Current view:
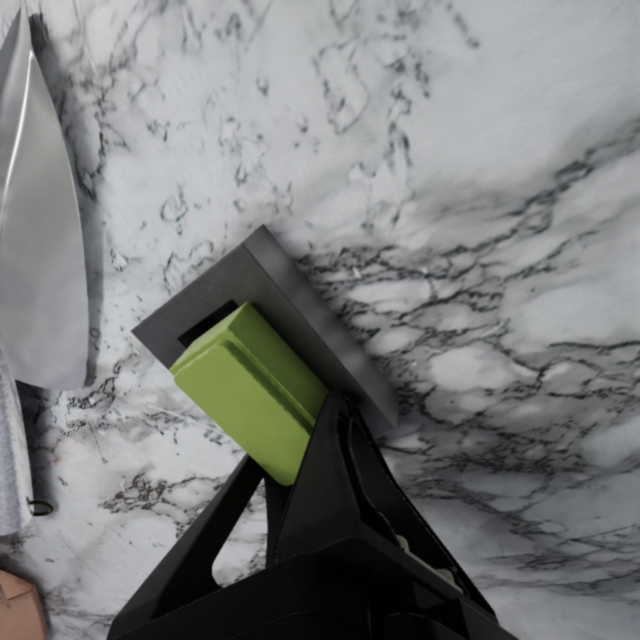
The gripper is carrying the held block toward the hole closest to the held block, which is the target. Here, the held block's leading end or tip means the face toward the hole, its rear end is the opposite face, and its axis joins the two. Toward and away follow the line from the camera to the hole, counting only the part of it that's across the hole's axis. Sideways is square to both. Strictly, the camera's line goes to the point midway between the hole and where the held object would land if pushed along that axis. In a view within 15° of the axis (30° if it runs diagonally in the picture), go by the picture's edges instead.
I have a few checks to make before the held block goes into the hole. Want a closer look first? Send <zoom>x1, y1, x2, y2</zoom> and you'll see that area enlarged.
<zoom>50, 100, 430, 480</zoom>
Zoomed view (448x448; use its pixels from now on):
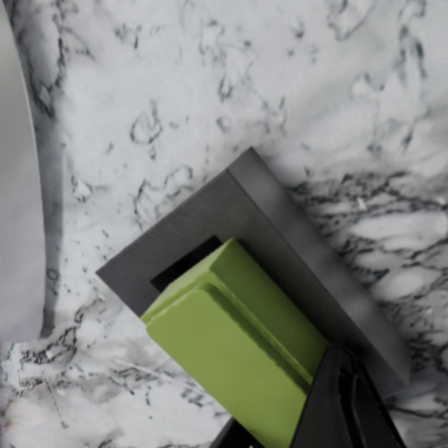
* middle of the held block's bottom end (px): (265, 331)
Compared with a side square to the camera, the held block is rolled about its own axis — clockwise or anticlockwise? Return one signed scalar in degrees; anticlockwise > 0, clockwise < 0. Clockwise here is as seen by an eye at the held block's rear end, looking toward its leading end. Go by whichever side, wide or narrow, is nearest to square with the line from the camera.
-27
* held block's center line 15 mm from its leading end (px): (251, 361)
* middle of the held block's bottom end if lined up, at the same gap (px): (243, 332)
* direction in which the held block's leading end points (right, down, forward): [0.21, -0.49, 0.85]
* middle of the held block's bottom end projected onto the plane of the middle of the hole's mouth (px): (267, 328)
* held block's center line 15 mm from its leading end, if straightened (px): (250, 361)
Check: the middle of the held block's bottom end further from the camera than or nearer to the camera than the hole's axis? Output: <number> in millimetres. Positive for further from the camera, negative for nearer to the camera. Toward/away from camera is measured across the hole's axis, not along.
-5.1
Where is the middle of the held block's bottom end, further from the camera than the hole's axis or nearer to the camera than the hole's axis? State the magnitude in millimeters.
5.1 mm nearer
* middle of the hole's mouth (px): (245, 329)
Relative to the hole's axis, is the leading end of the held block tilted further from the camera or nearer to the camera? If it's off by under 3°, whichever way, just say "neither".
neither
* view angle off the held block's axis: 42°
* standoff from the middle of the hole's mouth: 1.8 mm
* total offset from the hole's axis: 8.2 mm
